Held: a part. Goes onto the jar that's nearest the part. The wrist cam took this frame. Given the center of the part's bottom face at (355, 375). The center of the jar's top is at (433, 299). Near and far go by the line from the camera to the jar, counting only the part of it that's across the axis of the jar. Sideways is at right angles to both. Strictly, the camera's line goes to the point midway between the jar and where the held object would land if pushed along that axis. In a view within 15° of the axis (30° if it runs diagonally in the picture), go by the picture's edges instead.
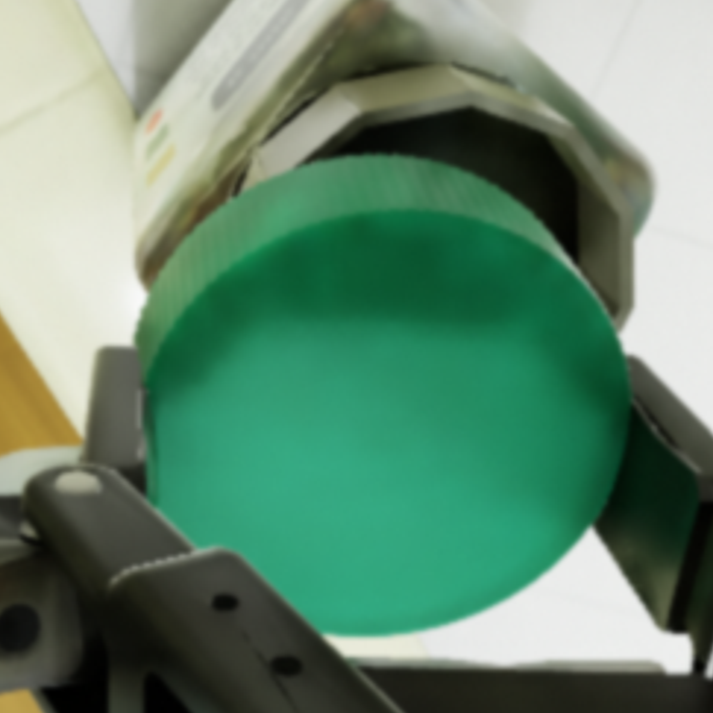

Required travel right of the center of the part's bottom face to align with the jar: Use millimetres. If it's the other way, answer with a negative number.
+15
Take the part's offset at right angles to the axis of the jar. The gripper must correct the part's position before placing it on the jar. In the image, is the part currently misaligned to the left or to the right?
To the left
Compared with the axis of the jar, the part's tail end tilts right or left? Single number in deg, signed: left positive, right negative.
+1.0
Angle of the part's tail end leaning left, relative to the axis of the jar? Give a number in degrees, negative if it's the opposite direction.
+1.0
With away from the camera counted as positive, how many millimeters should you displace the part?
-3 mm
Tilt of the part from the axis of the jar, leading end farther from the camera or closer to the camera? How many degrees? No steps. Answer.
1.0° closer
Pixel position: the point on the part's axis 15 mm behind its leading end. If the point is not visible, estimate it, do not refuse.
(374, 426)
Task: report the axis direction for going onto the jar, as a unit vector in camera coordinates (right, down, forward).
[-0.03, -0.47, 0.88]
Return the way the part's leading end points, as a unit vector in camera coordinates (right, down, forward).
[-0.03, -0.50, 0.87]
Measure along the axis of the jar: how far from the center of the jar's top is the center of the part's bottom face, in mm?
5 mm
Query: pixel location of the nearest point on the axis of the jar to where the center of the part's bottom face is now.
(441, 312)
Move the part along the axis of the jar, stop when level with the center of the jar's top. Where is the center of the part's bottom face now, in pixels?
(350, 362)
